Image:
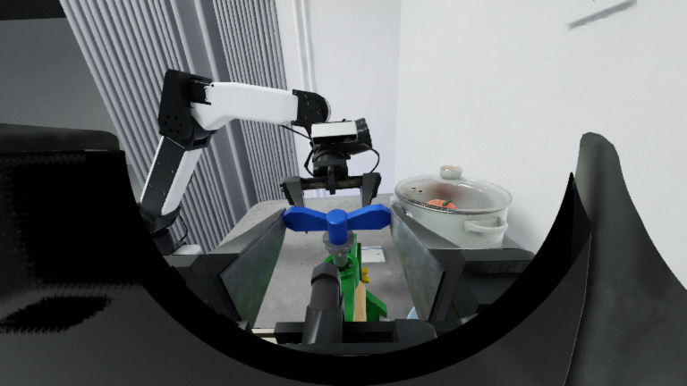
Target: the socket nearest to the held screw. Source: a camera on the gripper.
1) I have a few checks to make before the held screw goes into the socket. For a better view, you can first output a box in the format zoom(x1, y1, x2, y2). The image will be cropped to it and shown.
zoom(290, 180, 390, 280)
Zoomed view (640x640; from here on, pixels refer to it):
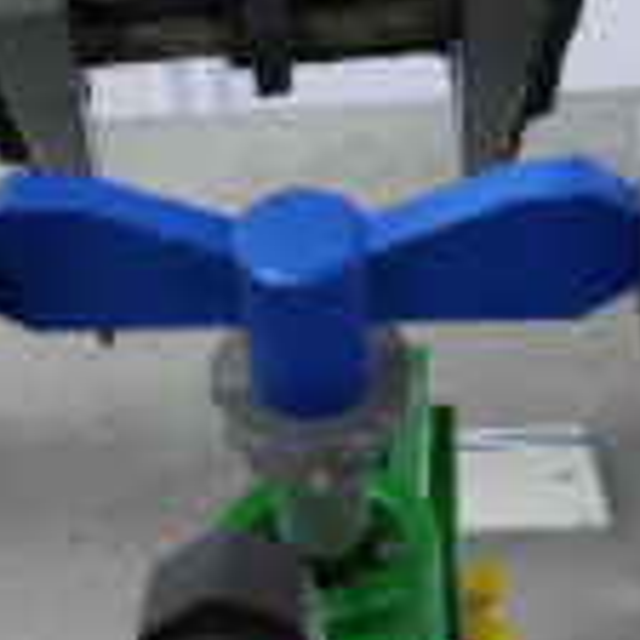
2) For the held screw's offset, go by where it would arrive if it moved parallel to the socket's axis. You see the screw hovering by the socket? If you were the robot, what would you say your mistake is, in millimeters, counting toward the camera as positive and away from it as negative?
+2 mm
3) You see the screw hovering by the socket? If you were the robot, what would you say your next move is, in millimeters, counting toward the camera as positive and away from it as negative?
-2 mm
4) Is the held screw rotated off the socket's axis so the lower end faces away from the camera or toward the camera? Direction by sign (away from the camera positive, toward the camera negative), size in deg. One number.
+15
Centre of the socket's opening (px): [325, 531]
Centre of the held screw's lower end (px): [324, 524]
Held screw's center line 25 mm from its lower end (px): [314, 398]
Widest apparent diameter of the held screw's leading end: 92 px
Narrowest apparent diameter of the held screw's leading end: 79 px
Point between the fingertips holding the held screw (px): [305, 209]
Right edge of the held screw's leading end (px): [370, 520]
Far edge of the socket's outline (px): [321, 481]
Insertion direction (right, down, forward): [0.05, 0.93, 0.36]
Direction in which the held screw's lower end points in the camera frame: [0.04, 0.80, 0.60]
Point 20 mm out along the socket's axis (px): [316, 403]
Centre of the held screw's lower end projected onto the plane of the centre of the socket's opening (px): [325, 541]
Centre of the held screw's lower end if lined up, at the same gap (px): [324, 514]
